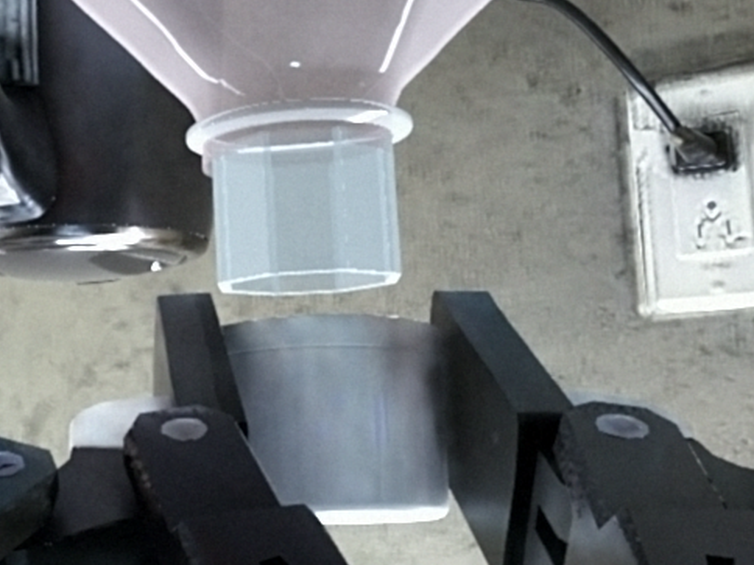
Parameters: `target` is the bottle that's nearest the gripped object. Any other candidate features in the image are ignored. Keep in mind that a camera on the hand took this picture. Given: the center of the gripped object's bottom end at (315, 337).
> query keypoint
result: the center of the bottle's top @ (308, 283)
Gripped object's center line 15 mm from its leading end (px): (320, 450)
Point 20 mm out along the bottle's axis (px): (315, 424)
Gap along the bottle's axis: 8.8 mm
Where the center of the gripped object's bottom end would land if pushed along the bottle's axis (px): (312, 271)
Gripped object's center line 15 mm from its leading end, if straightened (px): (321, 451)
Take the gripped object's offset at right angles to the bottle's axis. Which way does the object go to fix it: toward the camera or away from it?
Away from the camera, 12.7 mm.
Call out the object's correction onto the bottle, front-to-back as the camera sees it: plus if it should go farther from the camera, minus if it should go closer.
+12.7 mm
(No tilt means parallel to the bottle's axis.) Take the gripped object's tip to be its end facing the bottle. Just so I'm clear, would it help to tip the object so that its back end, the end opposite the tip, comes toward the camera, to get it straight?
No
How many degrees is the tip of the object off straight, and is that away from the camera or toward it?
6°, away from the camera
